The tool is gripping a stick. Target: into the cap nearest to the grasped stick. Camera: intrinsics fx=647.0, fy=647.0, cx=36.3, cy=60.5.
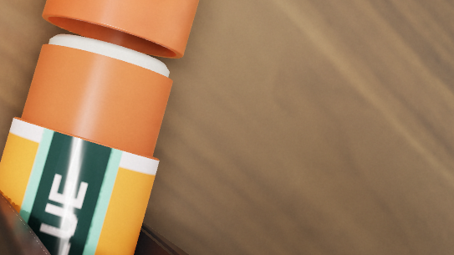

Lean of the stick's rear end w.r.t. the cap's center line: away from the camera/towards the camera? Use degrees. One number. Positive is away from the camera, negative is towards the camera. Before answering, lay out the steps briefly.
Leading end at (110, 51)
30 mm back along its center line: (65, 209)
If it were straight, that would be at (63, 208)
The difference has a component of 0.8 px towards the camera
At about 0.86 px/mm, that's 0.8 / 0.86 = 0.9 mm
Its rear end leans asin(0.9 / 30) = 2° that way, so its leading end points away from the camera
Answer: -2

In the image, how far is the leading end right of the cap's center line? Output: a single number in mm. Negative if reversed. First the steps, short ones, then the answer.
Leading end at (110, 51), cap at (111, 37)
Gap along the axis ≈ 2.7 mm
Pushed straight in, it lands at (114, 37)
Its miss has a component of 3.2 px right
Scale that way ≈ 5.39 px/mm
Offset = 3.2 / 5.39 = 0.6 mm
Answer: 0.6

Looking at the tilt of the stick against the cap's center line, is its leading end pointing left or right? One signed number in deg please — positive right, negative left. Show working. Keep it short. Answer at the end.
Leading end at (110, 51)
30 mm back along its center line: (65, 209)
If it were straight, that would be at (63, 208)
The difference has a component of 2.3 px right
At about 5.53 px/mm, that's 2.3 / 5.53 = 0.4 mm
Its rear end leans asin(0.4 / 30) = 1° that way, so its leading end points left
Answer: -1

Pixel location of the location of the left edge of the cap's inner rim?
(47, 18)

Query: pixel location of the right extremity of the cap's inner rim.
(176, 56)

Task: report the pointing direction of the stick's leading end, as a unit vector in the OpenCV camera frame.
[0.28, -0.96, 0.08]
